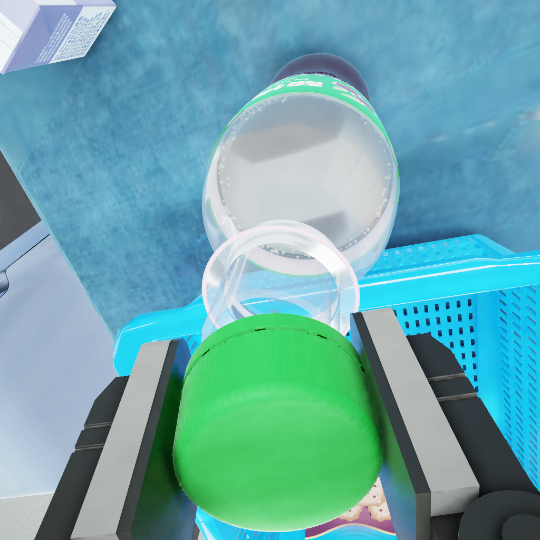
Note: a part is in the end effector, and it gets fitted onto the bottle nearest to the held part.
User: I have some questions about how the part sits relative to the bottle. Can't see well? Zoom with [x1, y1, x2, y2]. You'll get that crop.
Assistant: [120, 220, 420, 520]
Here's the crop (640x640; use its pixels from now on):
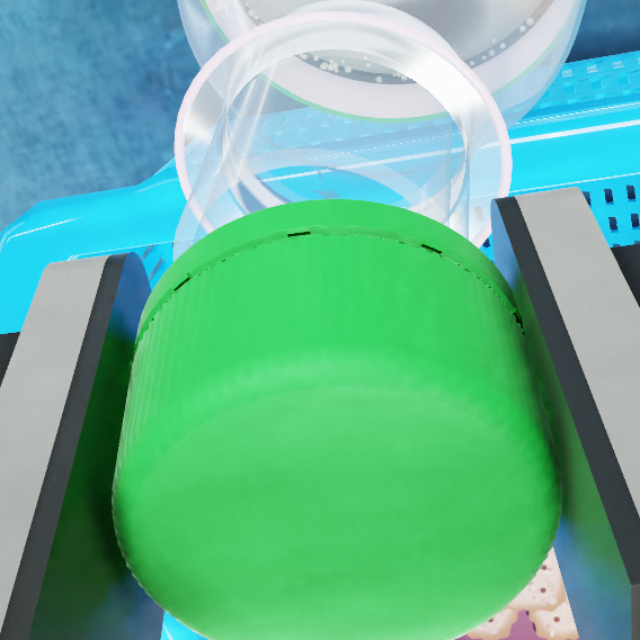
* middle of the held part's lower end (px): (330, 357)
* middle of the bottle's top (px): (318, 274)
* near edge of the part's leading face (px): (360, 198)
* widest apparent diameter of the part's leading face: 387 px
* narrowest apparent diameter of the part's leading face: 290 px
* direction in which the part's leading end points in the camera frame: [-0.02, -0.49, 0.87]
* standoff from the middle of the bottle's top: 6.4 mm
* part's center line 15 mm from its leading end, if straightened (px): (304, 515)
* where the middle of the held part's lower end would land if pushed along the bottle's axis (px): (339, 304)
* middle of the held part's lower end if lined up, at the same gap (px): (307, 326)

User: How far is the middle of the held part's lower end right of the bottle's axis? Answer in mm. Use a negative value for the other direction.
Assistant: +2.2

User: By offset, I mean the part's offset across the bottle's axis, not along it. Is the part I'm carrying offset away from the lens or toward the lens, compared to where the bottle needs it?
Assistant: It's offset away from the lens.

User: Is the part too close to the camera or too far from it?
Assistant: Too far

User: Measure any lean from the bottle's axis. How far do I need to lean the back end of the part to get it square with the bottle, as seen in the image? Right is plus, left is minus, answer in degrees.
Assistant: -8.4°

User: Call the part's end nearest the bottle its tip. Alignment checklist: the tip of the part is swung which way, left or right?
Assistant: left

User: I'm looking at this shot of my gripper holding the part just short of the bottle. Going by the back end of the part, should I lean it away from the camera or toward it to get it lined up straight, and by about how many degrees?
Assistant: Away from the camera, 1.5°
